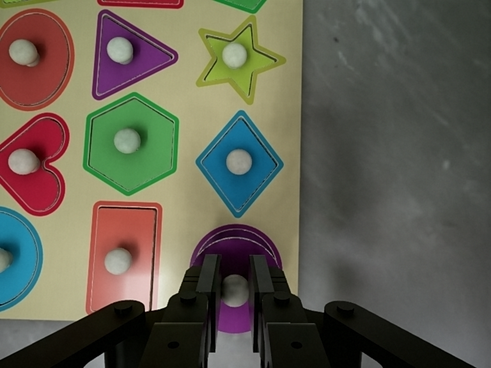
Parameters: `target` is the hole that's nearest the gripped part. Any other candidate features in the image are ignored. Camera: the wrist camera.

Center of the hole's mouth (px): (235, 270)
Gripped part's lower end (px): (235, 283)
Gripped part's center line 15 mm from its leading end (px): (234, 293)
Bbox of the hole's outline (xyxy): [195, 230, 277, 313]
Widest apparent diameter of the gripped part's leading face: 94 px
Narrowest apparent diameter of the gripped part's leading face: 93 px
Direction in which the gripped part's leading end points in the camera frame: [-0.02, 0.02, 1.00]
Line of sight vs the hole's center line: 8°
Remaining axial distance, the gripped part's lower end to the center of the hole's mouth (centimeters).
Can't tell exactly from nearly end-on: probably 1.50 to 3.60 cm. A look from the side would help.
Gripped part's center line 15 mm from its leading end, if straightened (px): (234, 290)
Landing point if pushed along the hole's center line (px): (235, 275)
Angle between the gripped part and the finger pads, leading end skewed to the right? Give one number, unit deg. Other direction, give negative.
1
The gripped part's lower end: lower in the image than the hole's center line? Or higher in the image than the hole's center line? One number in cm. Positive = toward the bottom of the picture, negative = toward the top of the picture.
0.22
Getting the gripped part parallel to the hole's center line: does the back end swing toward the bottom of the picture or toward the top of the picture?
Up
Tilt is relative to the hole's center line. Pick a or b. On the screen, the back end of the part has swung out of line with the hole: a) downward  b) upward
a
